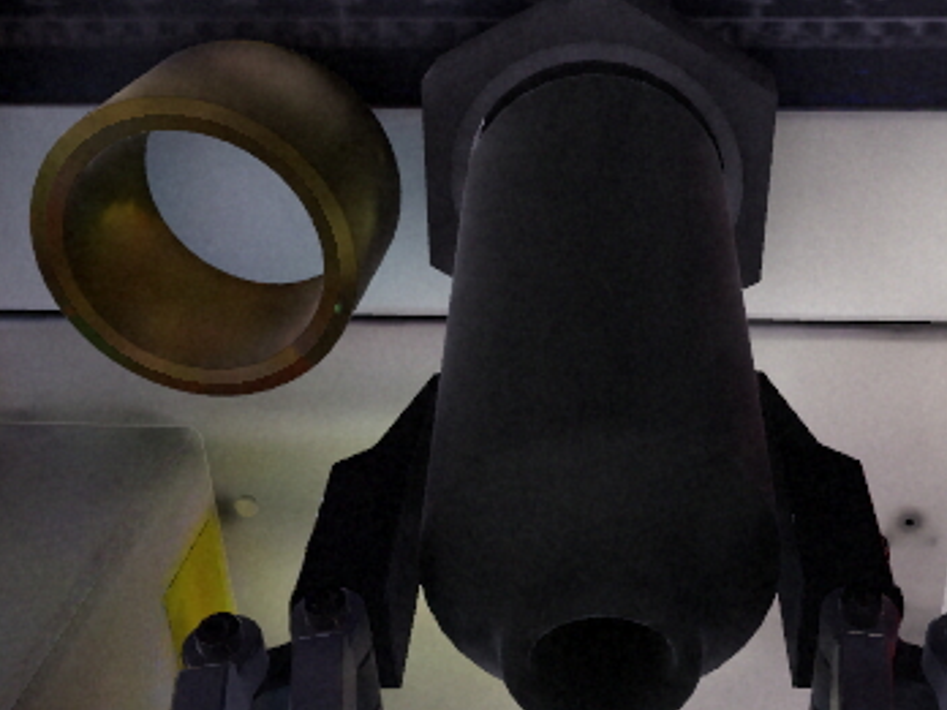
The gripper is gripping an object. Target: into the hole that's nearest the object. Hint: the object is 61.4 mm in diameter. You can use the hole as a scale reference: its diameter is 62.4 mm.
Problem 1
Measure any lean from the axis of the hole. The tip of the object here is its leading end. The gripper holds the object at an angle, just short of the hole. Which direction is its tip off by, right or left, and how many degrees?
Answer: Left, 5.2 degrees
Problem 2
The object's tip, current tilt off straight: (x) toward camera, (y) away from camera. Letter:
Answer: x
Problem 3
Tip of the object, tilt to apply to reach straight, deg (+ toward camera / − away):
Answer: -2.8°
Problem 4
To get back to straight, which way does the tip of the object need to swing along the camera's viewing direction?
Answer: Away from the camera
